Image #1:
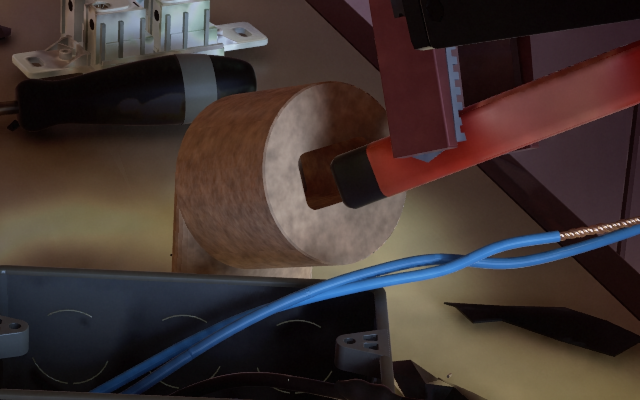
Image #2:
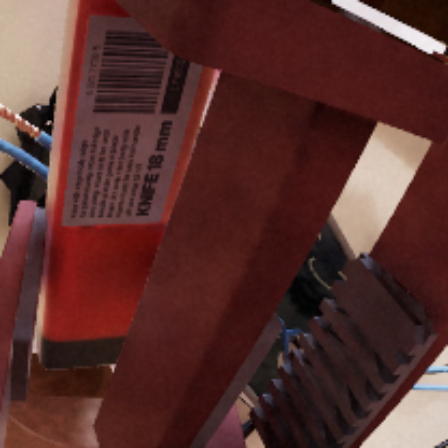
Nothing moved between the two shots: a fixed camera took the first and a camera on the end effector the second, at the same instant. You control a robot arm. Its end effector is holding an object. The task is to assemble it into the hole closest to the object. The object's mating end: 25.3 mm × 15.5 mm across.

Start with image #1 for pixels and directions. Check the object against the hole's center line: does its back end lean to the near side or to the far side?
Far side
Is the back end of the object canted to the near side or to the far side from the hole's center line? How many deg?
Far side, 10°
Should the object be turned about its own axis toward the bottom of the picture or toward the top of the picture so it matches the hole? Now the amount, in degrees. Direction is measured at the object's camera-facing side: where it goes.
Up, 2°
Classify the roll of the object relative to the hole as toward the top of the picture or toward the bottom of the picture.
Down
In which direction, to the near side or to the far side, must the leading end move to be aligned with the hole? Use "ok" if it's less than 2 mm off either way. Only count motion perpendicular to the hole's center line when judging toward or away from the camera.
ok
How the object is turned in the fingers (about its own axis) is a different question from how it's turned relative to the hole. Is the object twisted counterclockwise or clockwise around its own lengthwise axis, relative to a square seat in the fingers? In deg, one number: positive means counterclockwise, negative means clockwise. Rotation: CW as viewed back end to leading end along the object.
13
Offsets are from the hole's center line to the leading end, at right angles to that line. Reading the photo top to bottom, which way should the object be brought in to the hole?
Toward the top
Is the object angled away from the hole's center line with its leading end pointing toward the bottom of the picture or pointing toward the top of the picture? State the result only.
Down
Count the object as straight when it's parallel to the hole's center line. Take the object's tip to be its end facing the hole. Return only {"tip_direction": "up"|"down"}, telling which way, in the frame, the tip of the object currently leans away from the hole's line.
{"tip_direction": "down"}
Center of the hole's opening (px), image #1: (337, 172)
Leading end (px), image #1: (360, 177)
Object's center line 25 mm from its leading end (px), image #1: (427, 151)
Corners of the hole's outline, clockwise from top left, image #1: (295, 155), (366, 134), (378, 190), (308, 212)
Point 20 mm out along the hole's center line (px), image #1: (383, 168)
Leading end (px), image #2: (80, 348)
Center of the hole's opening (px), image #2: (72, 375)
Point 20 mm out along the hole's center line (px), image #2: (93, 325)
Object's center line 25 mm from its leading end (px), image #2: (91, 291)
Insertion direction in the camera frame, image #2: [-0.32, 0.82, 0.47]
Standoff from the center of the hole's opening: 9.5 mm
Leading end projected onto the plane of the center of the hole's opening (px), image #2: (71, 370)
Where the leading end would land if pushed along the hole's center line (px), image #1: (339, 179)
